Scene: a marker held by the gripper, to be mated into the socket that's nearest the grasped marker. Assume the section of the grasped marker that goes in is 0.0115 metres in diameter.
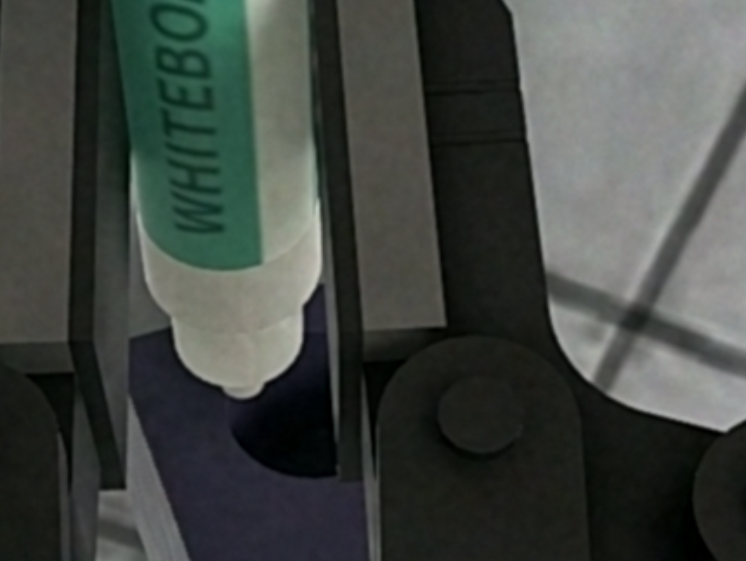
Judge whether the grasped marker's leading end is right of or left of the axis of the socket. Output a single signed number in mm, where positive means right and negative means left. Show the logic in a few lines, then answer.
Leading end at [243, 392], socket at [312, 403]
Gap along the axis ≈ 2.0 mm
Pushed straight in, it lands at [244, 404]
Its miss has a component of 68.1 px left
Scale that way ≈ 10.89 px/mm
Offset = 68.1 / 10.89 = 6.3 mm
Final answer: -6.3
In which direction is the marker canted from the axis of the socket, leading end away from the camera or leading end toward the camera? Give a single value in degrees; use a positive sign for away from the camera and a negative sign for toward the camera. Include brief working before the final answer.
If it were straight, the marker would be seen about 34° from end-on
It's seen about 34° from end-on
Its tail end leans 34 - 34 = 0°
Final answer: 0
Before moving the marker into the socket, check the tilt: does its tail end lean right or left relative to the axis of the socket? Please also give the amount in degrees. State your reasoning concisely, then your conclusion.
Leading end at [243, 392]
30 mm back along its center line: [225, 179]
If it were straight, that would be at [234, 183]
The difference has a component of 8.7 px left
At about 12.59 px/mm, that's 8.7 / 12.59 = 0.7 mm
Its tail end leans asin(0.7 / 30) = 1° that way, so its leading end points right
Final answer: 1° left
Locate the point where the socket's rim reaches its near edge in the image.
[314, 478]
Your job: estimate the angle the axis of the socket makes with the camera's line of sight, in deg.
33
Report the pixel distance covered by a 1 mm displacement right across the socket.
10.9
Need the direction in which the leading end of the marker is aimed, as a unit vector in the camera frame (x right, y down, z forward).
[0.01, 0.57, 0.82]
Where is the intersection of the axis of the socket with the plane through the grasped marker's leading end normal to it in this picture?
[312, 391]
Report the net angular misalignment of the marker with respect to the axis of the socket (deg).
2
